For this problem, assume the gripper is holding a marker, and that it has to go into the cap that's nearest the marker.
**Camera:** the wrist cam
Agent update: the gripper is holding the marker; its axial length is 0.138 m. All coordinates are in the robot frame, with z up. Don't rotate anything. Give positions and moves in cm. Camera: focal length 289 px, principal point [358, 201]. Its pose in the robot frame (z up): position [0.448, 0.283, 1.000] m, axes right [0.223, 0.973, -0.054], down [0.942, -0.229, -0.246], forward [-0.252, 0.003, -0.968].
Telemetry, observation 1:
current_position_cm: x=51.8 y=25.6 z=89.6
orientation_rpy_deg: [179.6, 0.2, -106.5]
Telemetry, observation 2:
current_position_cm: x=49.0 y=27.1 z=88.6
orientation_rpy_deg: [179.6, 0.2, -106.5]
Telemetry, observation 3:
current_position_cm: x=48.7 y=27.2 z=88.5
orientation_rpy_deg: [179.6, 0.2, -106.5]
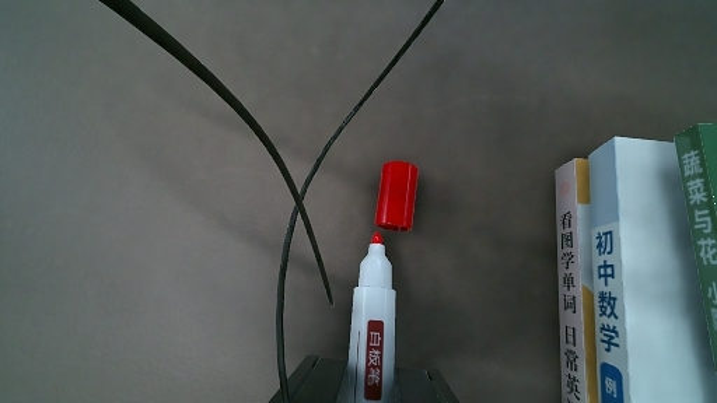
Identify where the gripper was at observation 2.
x=49.0 y=27.1 z=88.6

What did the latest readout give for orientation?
[179.6, 0.2, -106.5]

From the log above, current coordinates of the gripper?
x=48.7 y=27.2 z=88.5
